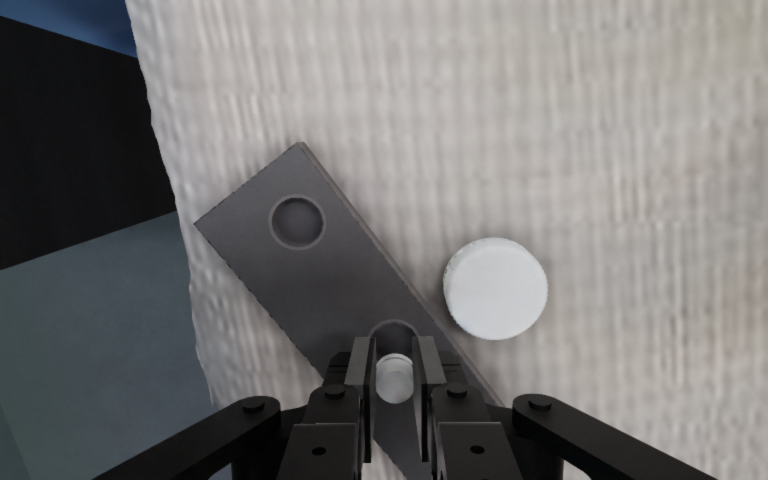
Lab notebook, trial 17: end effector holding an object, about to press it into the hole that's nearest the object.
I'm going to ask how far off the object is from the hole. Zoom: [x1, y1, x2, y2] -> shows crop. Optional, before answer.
[330, 310, 430, 410]
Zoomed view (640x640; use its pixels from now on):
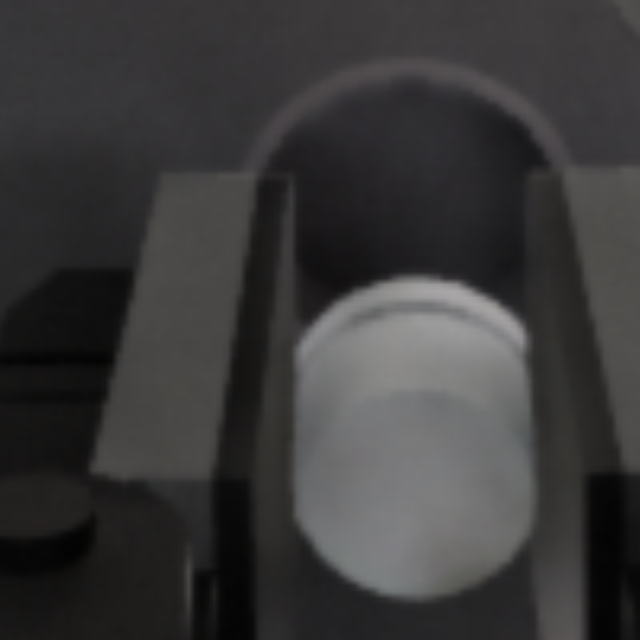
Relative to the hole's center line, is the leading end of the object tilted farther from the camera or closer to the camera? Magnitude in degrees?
0°
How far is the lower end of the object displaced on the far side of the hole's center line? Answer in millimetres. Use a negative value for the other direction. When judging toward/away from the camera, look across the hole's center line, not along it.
+2.8
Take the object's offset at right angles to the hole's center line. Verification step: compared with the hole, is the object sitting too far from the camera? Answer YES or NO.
YES
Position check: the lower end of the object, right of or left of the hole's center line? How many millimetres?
Right, 0.4 mm
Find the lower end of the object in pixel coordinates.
[416, 395]
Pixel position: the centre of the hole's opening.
[408, 221]
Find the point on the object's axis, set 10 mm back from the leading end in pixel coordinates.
[416, 493]
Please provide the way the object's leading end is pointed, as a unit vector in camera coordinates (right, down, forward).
[0.02, -0.22, 0.97]
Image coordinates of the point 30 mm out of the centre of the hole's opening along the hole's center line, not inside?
[408, 483]
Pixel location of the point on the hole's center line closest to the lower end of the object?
[408, 348]
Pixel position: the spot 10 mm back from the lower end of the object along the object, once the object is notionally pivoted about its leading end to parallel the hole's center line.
[416, 491]
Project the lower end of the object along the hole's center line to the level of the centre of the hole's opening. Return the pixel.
[415, 265]
